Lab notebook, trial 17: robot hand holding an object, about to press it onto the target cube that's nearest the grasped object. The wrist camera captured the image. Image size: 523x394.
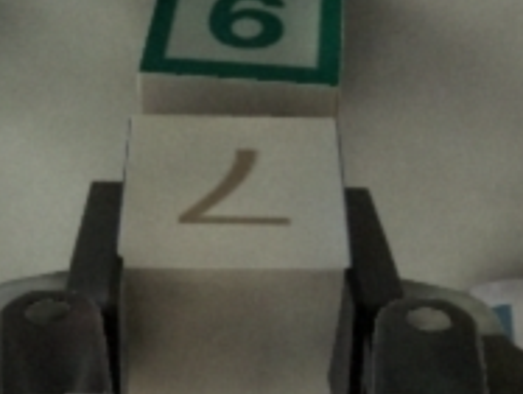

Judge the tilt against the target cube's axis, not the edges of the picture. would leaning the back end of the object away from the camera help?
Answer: yes

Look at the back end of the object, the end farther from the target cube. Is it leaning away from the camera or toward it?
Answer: Toward it

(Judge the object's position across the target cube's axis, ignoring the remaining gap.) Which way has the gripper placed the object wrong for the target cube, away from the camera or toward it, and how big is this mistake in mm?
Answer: Away from the camera, 2.4 mm.

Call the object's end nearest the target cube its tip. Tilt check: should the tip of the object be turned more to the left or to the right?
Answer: right

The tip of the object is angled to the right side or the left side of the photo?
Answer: It is angled to the left side.
